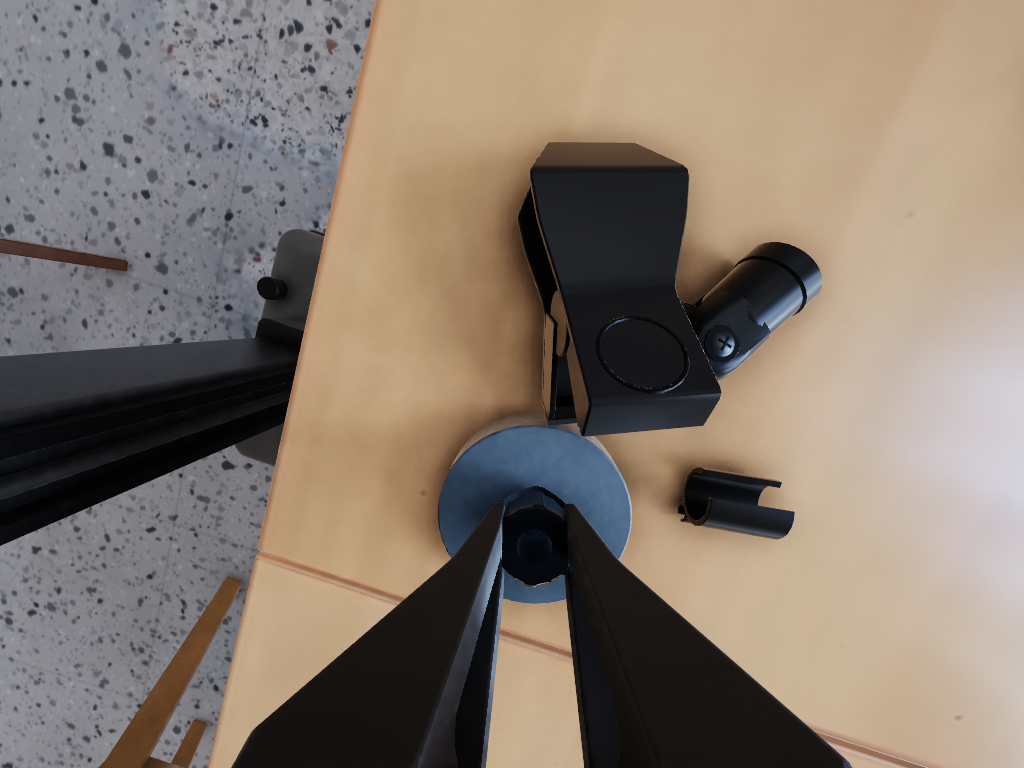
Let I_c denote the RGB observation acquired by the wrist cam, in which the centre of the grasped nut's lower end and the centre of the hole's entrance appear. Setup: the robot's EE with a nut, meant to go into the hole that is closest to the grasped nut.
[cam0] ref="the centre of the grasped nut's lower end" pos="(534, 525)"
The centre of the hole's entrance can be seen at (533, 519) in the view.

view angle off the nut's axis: 20°
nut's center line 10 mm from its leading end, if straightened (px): (534, 544)

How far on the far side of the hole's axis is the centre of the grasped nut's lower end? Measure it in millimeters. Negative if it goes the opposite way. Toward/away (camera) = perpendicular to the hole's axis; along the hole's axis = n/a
-1.9

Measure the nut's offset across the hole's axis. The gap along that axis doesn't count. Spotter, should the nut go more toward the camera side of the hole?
No
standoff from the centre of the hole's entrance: 6.7 mm
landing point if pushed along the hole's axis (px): (534, 513)

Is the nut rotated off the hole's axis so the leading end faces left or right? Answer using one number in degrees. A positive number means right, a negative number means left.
0

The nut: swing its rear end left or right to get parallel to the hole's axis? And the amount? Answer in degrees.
0°

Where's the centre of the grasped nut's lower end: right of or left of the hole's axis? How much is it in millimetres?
0.1 mm right

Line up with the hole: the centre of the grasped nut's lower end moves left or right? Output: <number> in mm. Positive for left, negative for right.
0.1

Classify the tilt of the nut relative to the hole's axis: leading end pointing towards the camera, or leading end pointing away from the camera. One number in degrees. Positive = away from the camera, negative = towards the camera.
11
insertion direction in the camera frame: [0.04, -0.17, 0.98]
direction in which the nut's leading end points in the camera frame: [0.06, 0.01, 1.00]
